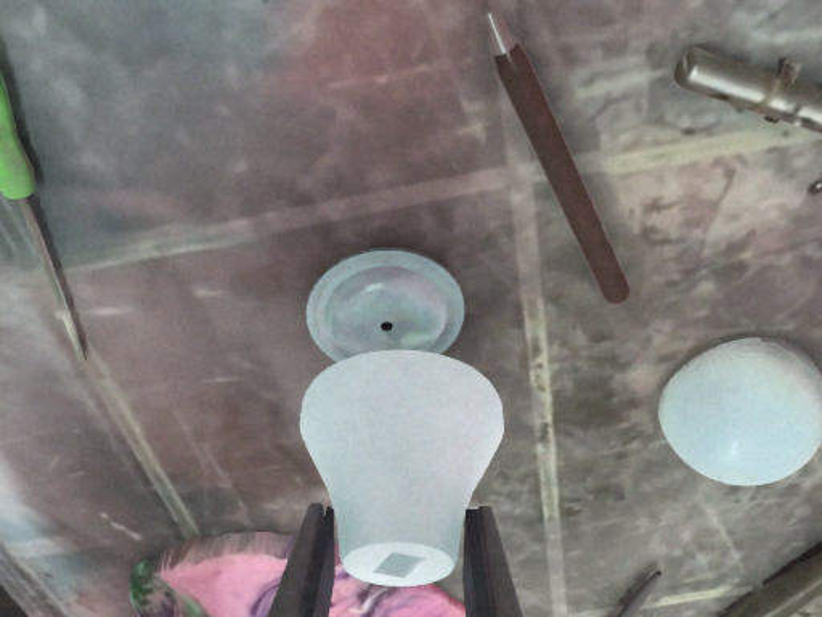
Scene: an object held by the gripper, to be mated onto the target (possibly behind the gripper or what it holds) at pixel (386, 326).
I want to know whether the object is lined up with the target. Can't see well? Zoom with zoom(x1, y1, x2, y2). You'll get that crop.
zoom(220, 170, 650, 600)
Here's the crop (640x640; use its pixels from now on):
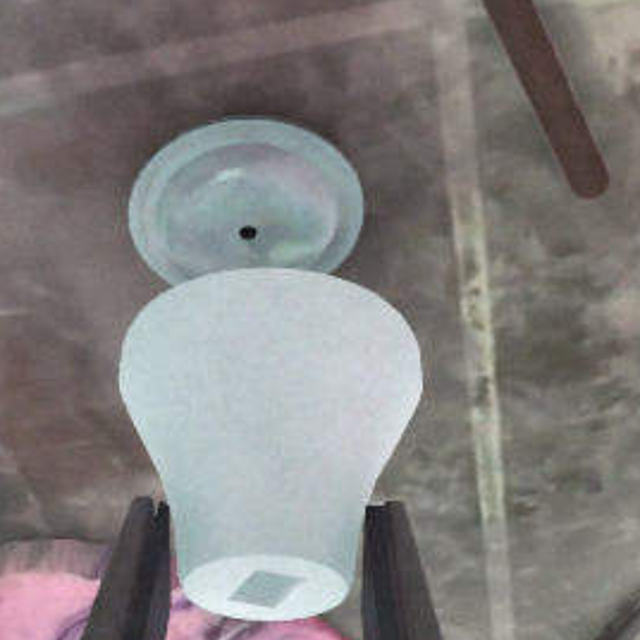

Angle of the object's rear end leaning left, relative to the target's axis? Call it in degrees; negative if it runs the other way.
5

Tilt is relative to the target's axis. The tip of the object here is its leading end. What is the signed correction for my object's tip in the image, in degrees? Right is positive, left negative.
-5°

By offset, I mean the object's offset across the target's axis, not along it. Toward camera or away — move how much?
7.6 mm toward the camera.

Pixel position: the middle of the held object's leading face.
(271, 355)

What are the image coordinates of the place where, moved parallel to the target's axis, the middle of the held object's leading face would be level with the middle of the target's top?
(263, 259)

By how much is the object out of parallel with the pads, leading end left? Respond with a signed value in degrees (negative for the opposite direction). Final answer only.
0

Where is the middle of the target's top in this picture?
(248, 233)

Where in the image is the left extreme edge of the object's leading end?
(125, 355)

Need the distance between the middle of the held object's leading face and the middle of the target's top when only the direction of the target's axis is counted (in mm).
28.5

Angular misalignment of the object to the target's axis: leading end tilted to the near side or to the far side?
near side

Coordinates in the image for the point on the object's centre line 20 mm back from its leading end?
(268, 446)

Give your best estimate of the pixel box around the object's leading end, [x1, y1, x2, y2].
[124, 265, 418, 429]
